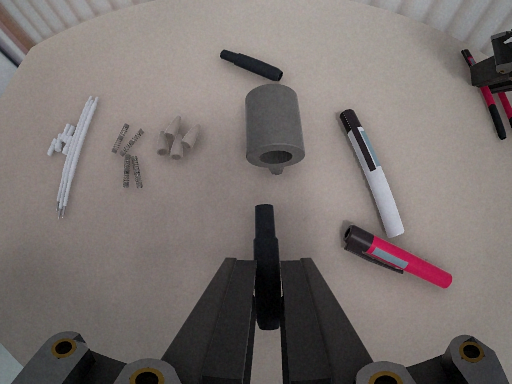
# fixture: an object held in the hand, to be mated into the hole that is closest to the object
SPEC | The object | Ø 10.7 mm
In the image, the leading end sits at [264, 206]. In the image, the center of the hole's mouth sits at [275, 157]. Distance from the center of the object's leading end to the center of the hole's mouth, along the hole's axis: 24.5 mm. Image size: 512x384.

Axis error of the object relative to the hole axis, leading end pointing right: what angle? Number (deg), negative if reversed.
-1
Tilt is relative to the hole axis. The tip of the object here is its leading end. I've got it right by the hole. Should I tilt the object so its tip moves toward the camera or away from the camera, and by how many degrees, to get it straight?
Tip toward the camera, 4°
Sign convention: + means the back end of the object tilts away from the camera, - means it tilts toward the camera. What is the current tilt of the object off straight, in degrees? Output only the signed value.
-4
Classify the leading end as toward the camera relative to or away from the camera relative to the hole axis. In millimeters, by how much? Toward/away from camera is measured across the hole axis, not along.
Toward, 6 mm
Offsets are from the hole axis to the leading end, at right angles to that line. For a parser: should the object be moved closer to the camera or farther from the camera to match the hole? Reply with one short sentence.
It should be moved farther from the camera.
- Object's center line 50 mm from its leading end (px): [269, 326]
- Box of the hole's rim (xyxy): [258, 150, 292, 163]
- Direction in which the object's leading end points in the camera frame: [-0.04, -0.95, 0.32]
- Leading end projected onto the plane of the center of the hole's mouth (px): [261, 153]
